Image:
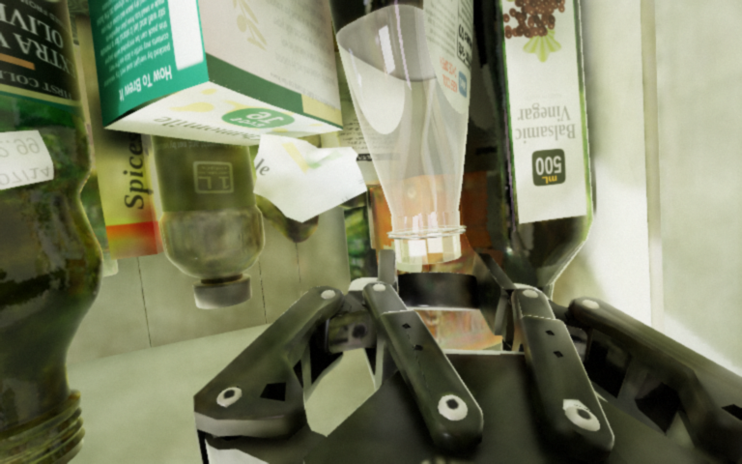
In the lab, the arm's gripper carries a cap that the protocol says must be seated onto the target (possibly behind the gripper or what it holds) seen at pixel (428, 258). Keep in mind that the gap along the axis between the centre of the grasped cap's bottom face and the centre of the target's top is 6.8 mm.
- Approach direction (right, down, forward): [-0.09, -0.99, -0.08]
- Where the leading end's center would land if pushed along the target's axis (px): (433, 262)
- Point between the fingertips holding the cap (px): (432, 268)
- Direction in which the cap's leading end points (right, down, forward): [0.02, -0.97, 0.25]
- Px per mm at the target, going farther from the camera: 0.3
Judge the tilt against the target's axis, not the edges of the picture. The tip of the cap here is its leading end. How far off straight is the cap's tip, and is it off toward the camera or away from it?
20°, away from the camera
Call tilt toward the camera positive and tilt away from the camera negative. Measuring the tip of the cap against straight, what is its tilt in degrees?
-20°
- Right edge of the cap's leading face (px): (476, 276)
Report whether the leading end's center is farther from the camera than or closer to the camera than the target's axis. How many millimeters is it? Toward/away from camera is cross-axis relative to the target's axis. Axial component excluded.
Can't tell exactly from this view: somewhere between 21.0 mm closer and 8.0 mm closer. A closer look or another angle would help.
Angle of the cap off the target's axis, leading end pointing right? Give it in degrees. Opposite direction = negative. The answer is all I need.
3
